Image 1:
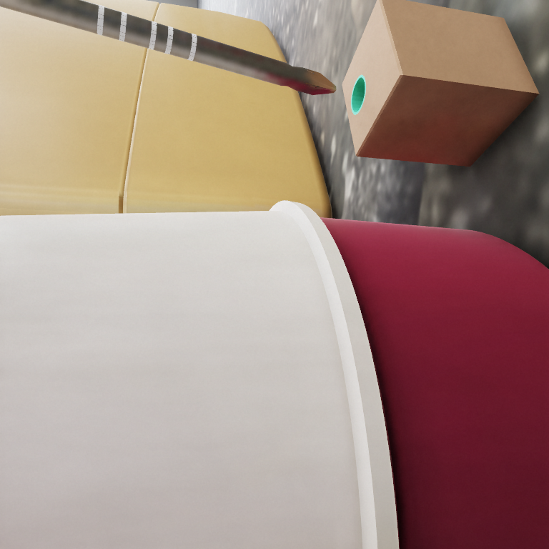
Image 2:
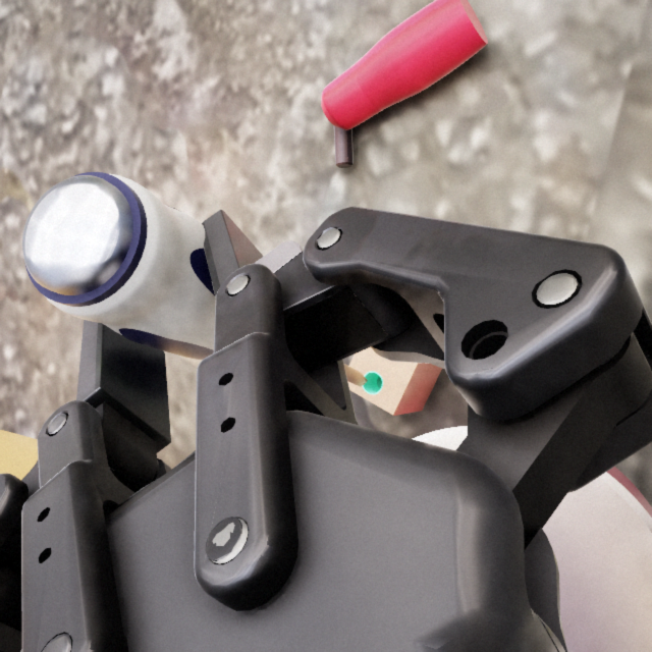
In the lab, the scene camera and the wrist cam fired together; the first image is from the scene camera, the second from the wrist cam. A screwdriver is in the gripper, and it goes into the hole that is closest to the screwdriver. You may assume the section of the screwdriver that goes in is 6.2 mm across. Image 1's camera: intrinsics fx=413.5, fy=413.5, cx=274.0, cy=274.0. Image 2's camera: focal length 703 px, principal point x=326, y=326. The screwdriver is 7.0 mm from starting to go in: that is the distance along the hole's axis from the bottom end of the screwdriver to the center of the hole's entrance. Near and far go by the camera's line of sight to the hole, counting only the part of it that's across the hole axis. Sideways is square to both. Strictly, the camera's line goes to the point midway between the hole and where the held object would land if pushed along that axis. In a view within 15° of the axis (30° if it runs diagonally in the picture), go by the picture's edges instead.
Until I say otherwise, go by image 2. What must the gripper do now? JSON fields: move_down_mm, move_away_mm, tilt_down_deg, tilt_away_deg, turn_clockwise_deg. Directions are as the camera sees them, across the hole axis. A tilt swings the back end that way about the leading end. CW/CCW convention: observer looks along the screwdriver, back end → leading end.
{"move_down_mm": 0.6, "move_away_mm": -0.9, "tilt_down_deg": 9, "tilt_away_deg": 8, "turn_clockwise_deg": 0}
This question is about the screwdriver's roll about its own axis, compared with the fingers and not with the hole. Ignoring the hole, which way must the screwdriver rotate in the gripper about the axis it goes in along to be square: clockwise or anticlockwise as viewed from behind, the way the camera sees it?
clockwise
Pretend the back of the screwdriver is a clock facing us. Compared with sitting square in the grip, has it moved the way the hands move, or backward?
It has moved backward, 11°.
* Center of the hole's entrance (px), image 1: x=358, y=95
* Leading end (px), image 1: x=336, y=90
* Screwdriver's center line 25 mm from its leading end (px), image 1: x=260, y=67
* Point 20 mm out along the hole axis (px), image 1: x=295, y=87
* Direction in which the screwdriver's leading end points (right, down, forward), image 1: [0.91, 0.07, 0.41]
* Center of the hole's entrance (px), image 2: x=372, y=382
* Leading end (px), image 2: x=364, y=382
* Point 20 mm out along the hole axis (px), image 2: x=355, y=384
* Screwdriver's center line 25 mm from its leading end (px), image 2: x=349, y=374
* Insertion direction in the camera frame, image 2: [0.45, 0.05, 0.89]
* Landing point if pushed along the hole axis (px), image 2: x=370, y=381
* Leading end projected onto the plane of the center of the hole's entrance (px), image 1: x=357, y=92
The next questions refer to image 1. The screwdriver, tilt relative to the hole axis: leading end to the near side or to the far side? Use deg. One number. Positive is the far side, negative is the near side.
10
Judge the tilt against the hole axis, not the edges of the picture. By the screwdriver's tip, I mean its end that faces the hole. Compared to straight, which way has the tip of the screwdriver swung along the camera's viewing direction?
Away from the camera
